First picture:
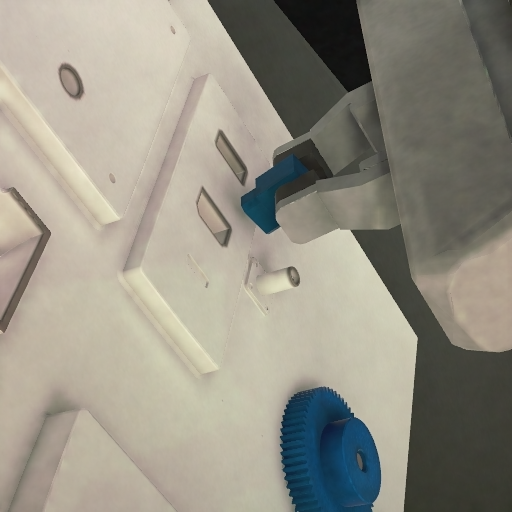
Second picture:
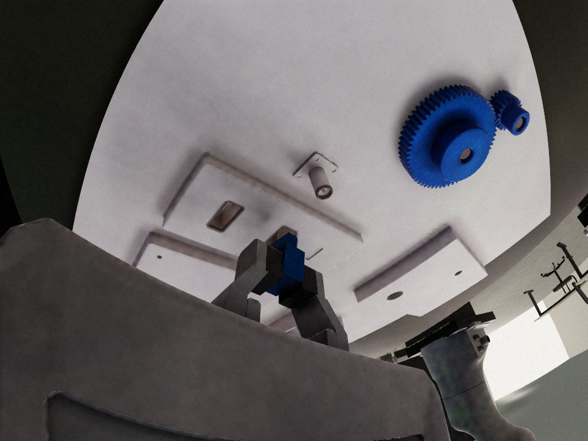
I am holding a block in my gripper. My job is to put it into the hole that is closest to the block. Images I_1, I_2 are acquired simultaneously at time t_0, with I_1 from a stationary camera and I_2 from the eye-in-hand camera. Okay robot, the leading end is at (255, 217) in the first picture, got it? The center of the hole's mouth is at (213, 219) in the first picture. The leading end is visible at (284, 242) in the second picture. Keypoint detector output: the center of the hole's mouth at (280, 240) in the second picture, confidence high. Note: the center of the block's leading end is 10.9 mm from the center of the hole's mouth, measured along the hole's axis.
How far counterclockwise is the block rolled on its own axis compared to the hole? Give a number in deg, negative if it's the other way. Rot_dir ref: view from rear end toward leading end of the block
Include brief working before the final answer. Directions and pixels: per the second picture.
Across its leading end, its midline runs from (278, 239) to (290, 245)
Matched to the hole, that would run from (278, 238) to (290, 245)
So it's rolled about 1° counterclockwise
Answer: 1

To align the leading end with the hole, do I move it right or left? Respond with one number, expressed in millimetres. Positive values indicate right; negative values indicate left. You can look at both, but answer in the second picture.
-2.1

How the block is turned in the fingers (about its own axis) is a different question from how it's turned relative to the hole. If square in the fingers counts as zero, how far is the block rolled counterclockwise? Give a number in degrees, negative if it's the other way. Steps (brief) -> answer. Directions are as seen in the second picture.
Across its leading end, its midline runs from (278, 239) to (290, 245)
Square in the fingers, that would run from (278, 239) to (290, 245)
So it's rolled about 0°
Answer: 0

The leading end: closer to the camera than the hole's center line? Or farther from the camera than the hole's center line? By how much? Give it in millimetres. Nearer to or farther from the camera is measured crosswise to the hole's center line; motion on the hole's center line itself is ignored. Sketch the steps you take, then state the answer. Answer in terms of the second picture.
The second picture: leading end at (284, 242), hole at (280, 240)
The first picture: leading end at (255, 217), hole at (213, 219)
Let g be the gap along the axis, d the offset away from the second picture's camera, and s the offset to the right in the second picture
s ≈ 2.1 mm
In the second picture it looks 1.5 mm out along the axis: 0.79 g + 0.61 d - 0.01 s = 1.5
In the first picture it looks 14.7 mm out along the axis: 0.89 g - 0.45 d - 0.09 s = 14.7
Solving: g = 10.9 mm, d = -11.6 mm
Answer: 11.6 mm closer

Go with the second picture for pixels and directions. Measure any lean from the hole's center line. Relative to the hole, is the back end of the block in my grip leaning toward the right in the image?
No
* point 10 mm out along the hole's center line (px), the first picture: (237, 211)
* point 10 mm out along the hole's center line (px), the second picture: (282, 254)
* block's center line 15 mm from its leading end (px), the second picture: (281, 266)
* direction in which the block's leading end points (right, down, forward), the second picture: [0.08, -0.74, 0.66]
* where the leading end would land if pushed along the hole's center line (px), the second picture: (281, 226)
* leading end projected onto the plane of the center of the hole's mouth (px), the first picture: (230, 225)
